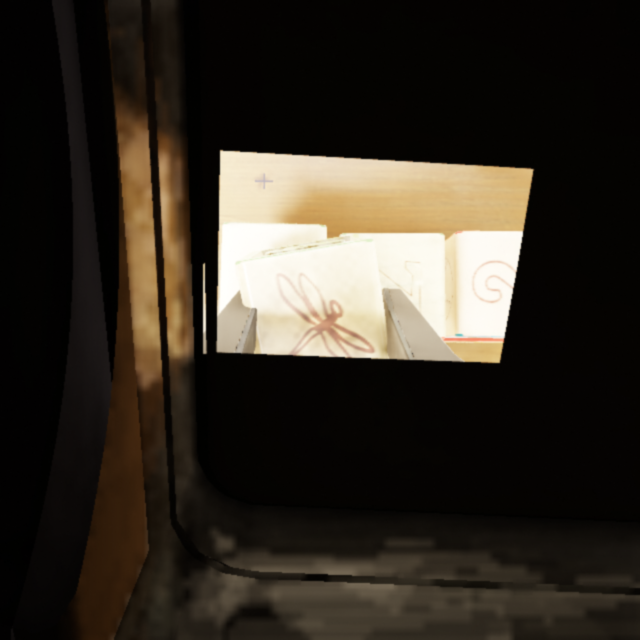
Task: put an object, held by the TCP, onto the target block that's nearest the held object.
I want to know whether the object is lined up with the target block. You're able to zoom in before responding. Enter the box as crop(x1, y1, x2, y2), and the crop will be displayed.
crop(150, 120, 510, 480)
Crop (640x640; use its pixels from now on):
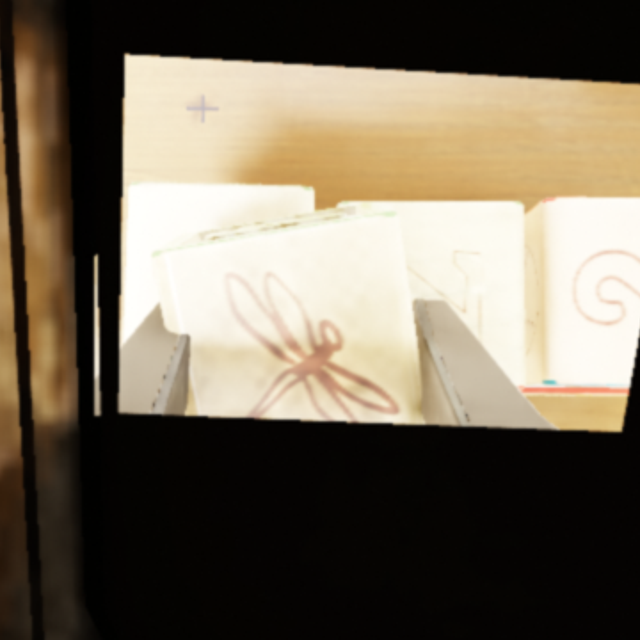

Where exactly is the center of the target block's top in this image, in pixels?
[217, 276]

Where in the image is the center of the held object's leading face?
[294, 316]

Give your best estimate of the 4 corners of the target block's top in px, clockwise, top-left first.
[129, 179], [312, 184], [307, 375], [122, 370]

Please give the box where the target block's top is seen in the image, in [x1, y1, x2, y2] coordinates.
[122, 179, 312, 375]

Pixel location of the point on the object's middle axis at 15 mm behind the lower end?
[294, 333]

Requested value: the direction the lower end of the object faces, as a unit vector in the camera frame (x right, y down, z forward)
[-0.01, -0.20, 0.98]

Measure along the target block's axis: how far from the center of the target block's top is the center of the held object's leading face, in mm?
Can't tell exactly from nearly end-on: probably 0 to 13 mm. A look from the side would help.

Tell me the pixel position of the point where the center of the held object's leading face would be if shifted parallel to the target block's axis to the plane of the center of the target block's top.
[294, 319]

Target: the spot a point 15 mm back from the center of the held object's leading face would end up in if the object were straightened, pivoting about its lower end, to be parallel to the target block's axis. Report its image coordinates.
[294, 306]

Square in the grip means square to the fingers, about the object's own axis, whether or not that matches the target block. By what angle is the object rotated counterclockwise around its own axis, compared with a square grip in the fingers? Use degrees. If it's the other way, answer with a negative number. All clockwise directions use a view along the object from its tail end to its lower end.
12

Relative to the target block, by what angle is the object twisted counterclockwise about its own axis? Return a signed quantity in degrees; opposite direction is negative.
11

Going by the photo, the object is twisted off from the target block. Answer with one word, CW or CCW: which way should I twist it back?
CW

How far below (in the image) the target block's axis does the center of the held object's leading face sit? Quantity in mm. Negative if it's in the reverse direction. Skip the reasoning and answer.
7

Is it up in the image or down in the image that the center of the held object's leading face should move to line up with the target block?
up

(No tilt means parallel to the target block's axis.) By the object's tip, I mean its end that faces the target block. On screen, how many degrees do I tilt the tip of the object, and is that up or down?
14°, down
